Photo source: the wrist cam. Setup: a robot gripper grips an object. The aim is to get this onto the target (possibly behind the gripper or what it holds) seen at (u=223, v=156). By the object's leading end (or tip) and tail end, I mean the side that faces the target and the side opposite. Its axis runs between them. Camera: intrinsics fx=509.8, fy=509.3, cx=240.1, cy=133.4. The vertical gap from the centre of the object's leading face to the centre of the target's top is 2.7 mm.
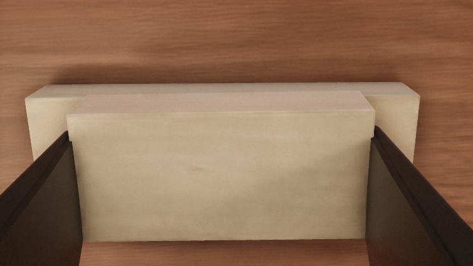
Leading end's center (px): [224, 152]
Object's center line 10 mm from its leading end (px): [222, 169]
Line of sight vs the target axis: 21 deg
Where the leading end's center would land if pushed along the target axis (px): [224, 148]
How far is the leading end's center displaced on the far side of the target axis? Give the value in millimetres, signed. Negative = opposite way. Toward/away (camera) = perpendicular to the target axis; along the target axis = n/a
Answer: -2.0
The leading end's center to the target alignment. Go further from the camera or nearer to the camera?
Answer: Further
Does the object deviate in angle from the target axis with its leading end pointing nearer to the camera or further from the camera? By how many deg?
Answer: Nearer, 1 deg
